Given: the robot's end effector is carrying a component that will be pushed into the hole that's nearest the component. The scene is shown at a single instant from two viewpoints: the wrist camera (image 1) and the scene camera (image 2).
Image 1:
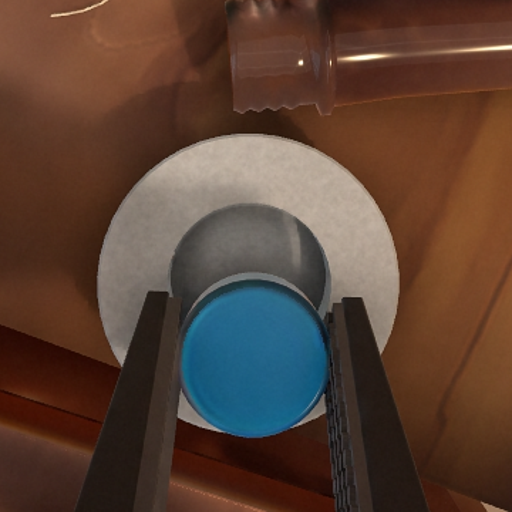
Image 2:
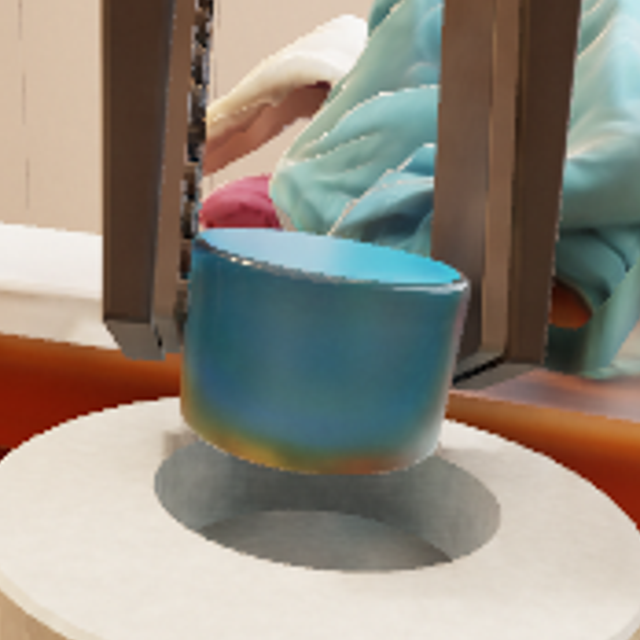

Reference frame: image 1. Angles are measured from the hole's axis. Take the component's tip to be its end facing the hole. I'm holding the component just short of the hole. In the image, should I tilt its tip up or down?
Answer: Up

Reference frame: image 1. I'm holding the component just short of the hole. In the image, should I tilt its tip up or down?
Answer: Up

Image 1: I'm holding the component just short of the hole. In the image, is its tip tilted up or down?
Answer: Down

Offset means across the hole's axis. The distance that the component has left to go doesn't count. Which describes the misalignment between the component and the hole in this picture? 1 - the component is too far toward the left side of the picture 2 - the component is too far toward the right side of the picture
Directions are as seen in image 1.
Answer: 2

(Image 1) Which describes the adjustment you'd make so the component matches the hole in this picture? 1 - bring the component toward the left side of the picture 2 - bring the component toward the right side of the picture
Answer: 1

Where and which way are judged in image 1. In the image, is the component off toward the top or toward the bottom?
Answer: Bottom
